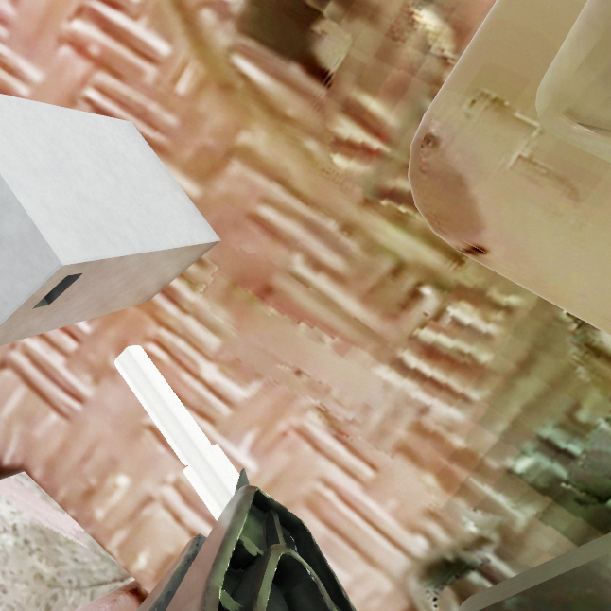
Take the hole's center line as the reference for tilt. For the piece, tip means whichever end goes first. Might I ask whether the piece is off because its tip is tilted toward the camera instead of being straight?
No
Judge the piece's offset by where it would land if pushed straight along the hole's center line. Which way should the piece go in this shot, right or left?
It should go left.
